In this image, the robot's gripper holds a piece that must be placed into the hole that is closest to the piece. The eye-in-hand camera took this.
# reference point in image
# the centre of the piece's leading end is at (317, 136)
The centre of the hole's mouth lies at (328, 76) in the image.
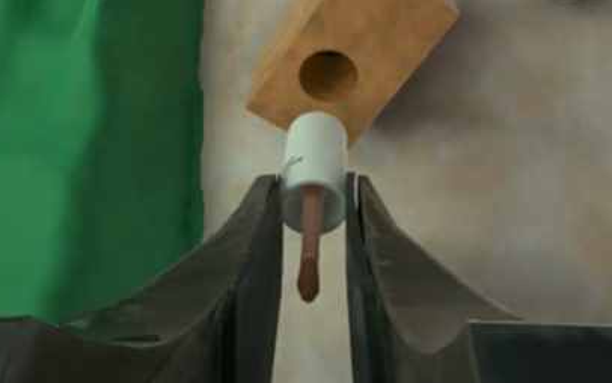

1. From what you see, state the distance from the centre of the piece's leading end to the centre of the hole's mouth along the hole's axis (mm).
24.8 mm

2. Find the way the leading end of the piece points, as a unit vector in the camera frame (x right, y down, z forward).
[-0.01, -0.45, 0.89]

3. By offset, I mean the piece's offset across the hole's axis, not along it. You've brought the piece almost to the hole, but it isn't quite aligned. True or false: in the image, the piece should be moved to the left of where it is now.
False

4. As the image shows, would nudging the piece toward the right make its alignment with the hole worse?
No

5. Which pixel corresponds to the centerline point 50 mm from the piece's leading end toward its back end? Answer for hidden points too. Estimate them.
(309, 268)

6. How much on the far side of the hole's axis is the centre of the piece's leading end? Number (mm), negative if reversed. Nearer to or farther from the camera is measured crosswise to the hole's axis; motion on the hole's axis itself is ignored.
4.5

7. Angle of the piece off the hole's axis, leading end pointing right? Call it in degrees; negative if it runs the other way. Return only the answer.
0

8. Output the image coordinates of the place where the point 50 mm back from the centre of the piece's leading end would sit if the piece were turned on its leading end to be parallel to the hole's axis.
(310, 278)

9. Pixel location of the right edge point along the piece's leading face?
(346, 137)

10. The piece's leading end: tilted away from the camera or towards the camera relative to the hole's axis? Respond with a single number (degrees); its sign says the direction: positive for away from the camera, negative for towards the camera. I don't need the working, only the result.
3

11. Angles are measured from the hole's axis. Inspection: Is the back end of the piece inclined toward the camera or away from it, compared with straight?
The back end is inclined 3° toward the camera.
